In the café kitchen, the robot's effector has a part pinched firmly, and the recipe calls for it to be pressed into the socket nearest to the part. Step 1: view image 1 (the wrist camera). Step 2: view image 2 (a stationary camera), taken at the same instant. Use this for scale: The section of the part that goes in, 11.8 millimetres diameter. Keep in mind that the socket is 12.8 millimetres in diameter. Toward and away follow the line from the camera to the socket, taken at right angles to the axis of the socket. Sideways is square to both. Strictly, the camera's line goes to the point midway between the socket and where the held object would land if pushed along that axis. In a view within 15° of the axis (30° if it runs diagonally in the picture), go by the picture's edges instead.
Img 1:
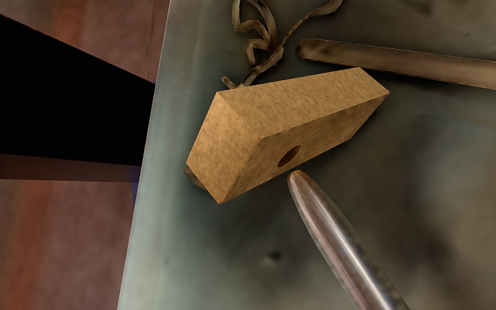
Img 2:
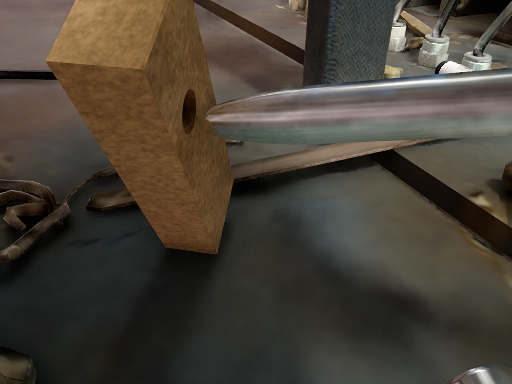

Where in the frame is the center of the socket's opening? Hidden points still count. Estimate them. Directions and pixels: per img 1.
(289, 156)
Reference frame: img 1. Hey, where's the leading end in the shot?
(293, 173)
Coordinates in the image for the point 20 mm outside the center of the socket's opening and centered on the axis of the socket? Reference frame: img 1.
(323, 192)
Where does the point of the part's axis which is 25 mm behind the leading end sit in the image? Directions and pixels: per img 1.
(327, 226)
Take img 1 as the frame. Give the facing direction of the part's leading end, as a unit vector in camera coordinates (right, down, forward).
[-0.44, -0.75, 0.50]
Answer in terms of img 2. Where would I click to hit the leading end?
(207, 121)
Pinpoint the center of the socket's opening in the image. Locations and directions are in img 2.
(189, 112)
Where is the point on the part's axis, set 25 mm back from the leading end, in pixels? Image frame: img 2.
(295, 116)
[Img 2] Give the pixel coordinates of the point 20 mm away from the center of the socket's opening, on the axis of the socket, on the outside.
(259, 118)
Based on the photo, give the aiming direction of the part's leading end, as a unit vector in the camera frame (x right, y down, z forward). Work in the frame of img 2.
[-0.93, 0.00, 0.37]
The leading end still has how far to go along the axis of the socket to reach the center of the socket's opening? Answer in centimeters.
0.62 cm
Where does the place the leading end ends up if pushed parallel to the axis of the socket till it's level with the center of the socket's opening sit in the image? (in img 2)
(185, 119)
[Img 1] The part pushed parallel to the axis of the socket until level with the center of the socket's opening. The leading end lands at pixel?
(283, 163)
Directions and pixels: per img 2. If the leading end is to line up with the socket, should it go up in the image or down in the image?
Up
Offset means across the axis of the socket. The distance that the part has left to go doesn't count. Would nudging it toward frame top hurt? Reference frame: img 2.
No
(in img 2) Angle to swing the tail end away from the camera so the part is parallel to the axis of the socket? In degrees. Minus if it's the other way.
12
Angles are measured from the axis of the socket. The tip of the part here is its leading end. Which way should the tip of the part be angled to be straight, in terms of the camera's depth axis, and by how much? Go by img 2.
Toward the camera, 12°
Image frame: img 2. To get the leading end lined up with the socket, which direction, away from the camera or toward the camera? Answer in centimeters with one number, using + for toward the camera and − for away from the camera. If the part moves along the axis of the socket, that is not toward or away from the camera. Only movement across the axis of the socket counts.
-0.33
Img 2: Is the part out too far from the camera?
No
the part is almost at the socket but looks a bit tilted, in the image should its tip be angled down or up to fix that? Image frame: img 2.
its tip should be angled up.
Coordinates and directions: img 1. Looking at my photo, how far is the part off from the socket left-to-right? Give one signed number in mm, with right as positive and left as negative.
-3.8 mm
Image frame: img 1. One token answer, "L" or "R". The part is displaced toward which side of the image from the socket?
L
